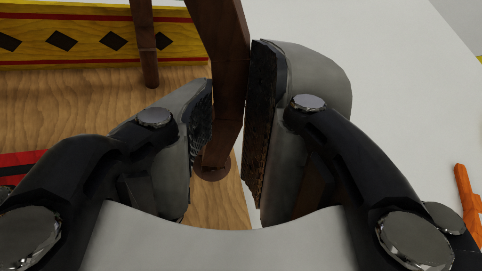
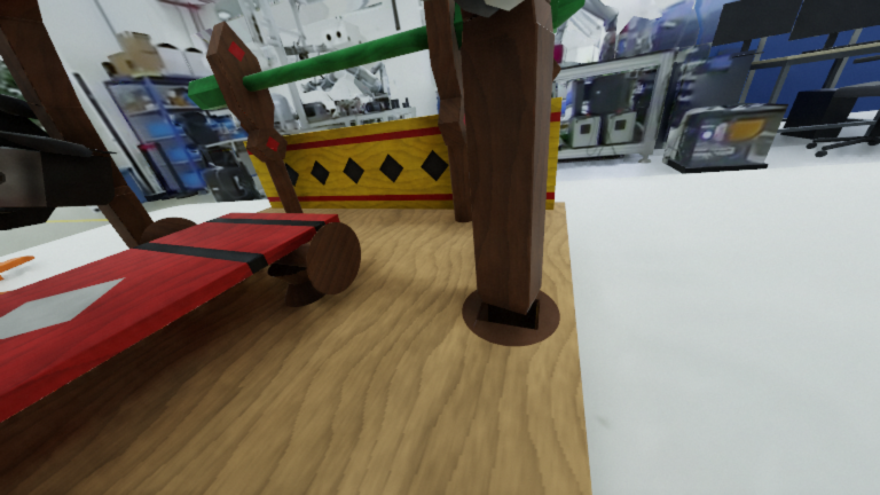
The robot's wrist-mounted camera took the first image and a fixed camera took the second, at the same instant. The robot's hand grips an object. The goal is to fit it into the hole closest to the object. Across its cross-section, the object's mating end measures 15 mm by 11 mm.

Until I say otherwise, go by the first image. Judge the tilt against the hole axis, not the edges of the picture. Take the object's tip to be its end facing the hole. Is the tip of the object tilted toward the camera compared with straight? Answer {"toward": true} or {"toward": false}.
{"toward": true}

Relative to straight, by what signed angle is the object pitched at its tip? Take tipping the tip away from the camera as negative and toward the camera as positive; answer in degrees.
+2°

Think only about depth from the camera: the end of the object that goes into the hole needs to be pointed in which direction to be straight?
Away from the camera

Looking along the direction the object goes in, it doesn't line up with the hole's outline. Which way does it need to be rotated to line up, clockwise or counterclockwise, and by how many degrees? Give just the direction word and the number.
counterclockwise 14

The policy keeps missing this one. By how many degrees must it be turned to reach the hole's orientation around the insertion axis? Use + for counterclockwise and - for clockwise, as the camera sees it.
14°

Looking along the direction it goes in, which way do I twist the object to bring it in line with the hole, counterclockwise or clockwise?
Twist it 14° counterclockwise.
